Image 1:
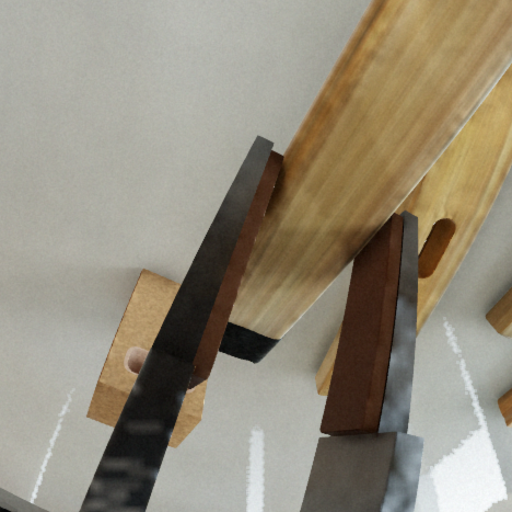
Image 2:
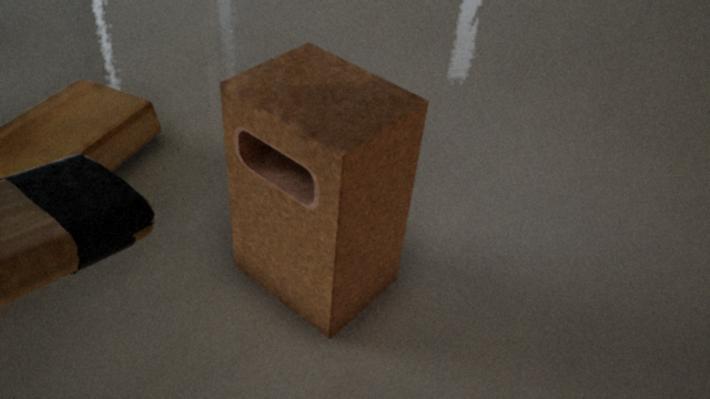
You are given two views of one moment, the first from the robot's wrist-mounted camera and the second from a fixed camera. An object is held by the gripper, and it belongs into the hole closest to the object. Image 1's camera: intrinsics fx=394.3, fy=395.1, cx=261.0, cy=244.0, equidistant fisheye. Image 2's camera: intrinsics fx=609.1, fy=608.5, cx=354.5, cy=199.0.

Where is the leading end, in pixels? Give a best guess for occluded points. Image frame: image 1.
(226, 341)
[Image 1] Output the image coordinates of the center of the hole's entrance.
(161, 369)
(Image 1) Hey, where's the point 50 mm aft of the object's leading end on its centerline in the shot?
(293, 248)
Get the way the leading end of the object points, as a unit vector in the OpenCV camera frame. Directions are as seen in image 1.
[-0.39, 0.63, 0.67]
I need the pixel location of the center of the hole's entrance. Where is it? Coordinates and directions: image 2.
(274, 167)
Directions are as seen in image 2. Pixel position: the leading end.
(118, 192)
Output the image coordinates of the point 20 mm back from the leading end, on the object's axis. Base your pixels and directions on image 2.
(32, 226)
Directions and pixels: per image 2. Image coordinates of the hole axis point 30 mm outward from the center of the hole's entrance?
(178, 225)
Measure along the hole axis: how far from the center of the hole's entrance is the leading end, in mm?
35.5 mm
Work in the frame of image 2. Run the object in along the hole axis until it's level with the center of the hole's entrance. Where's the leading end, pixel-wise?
(238, 129)
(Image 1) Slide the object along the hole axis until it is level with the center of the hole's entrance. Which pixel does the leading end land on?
(190, 391)
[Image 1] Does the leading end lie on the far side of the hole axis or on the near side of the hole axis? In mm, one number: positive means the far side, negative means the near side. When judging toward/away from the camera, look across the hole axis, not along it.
-1.0
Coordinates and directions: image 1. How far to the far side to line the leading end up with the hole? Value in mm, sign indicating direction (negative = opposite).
1.0
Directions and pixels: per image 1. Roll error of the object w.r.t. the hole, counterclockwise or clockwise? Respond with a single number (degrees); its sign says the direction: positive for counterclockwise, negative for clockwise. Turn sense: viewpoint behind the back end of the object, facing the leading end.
-3
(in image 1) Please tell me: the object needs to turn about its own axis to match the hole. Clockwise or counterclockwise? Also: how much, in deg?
counterclockwise, 3 deg
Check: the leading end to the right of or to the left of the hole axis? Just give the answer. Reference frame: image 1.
right
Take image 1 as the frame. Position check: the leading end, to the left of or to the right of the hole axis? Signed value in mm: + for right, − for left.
14.3
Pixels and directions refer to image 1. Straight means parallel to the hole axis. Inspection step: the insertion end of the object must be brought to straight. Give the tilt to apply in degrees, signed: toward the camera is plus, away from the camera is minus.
12°
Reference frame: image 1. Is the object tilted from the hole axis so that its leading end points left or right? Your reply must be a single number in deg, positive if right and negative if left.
1
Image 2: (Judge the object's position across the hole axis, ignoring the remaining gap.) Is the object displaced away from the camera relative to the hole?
Yes
